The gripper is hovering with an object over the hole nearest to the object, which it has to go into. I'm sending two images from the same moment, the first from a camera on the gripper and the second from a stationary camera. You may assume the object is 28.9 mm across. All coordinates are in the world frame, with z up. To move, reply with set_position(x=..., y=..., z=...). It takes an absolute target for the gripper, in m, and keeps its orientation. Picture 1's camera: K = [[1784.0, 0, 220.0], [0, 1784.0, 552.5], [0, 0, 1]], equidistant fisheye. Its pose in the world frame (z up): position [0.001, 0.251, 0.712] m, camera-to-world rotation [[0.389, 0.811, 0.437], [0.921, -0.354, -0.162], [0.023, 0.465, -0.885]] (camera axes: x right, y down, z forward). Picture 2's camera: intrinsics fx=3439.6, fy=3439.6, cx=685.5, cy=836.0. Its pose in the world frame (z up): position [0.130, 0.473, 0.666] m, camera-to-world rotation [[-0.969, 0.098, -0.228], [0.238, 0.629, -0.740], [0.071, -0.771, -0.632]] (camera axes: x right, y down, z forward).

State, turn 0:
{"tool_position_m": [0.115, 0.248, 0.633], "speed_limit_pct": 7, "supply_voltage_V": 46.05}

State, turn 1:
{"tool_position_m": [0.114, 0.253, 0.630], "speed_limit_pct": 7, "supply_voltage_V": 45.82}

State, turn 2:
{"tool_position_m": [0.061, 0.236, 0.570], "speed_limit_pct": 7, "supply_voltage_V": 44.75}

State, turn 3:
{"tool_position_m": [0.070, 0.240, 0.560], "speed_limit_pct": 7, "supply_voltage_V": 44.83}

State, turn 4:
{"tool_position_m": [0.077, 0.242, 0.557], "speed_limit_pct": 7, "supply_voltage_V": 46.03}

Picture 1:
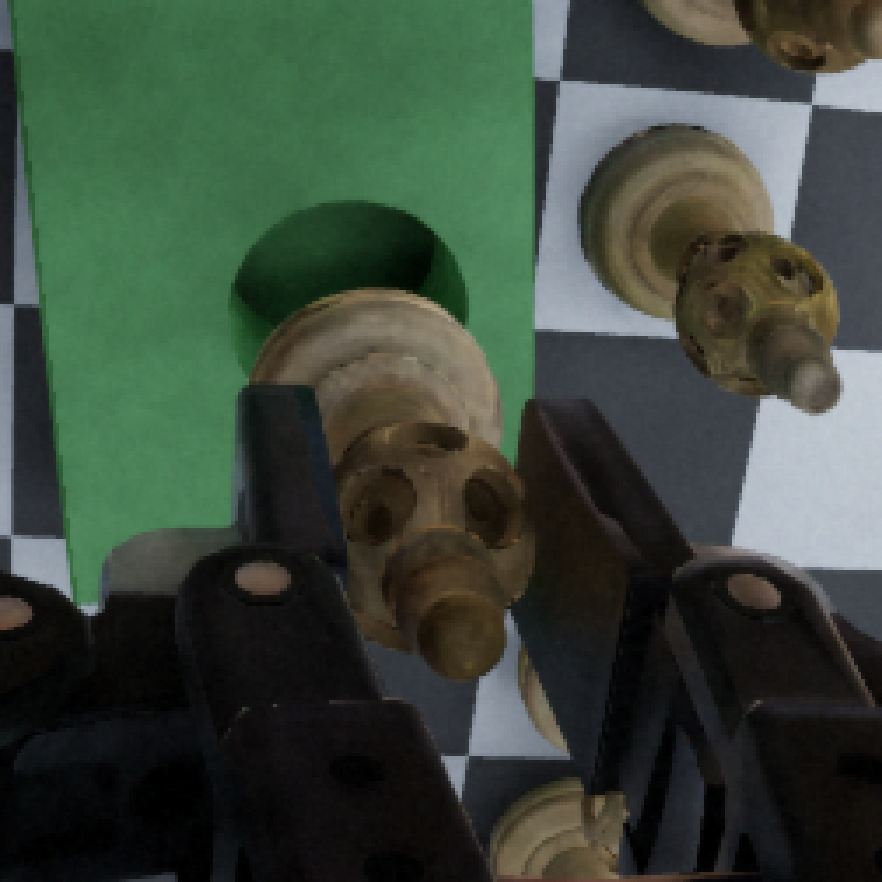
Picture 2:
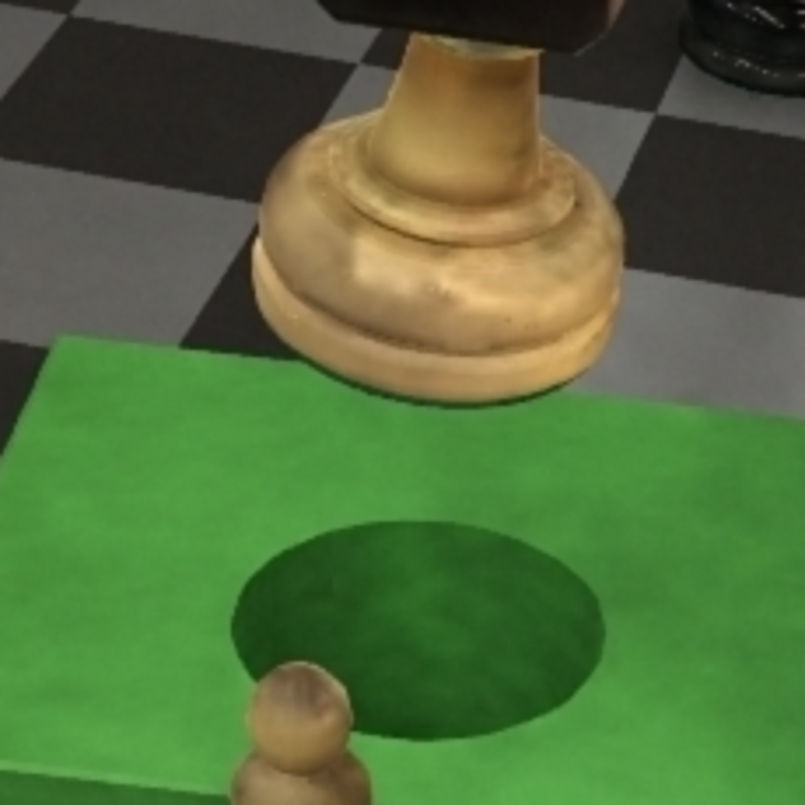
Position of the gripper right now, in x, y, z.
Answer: [0.077, 0.242, 0.557]
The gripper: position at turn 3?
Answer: [0.070, 0.240, 0.560]
